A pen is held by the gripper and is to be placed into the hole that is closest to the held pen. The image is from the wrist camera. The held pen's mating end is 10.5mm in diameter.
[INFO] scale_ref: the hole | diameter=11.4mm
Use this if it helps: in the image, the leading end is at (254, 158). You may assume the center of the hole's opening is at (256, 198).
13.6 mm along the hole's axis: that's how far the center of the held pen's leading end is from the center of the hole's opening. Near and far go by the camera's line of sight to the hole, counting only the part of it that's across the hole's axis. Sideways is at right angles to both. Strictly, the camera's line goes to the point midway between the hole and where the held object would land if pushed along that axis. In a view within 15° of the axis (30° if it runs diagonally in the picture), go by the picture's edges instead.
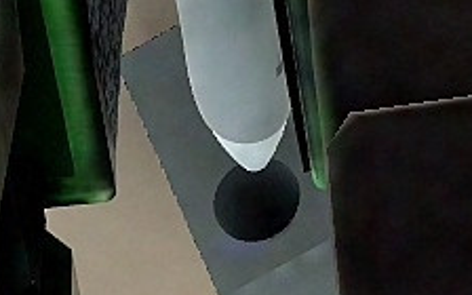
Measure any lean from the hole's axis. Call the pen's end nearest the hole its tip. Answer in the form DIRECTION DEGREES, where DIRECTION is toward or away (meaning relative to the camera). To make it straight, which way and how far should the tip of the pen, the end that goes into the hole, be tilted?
toward 11
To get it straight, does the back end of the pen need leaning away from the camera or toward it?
Away from the camera
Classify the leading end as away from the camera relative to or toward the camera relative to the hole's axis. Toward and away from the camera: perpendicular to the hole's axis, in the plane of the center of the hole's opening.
toward
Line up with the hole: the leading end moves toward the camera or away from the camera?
away
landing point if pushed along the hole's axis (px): (288, 207)
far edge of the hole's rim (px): (234, 166)
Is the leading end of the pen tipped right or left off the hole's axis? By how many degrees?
left, 10 degrees
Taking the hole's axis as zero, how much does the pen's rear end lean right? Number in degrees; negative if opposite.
+10
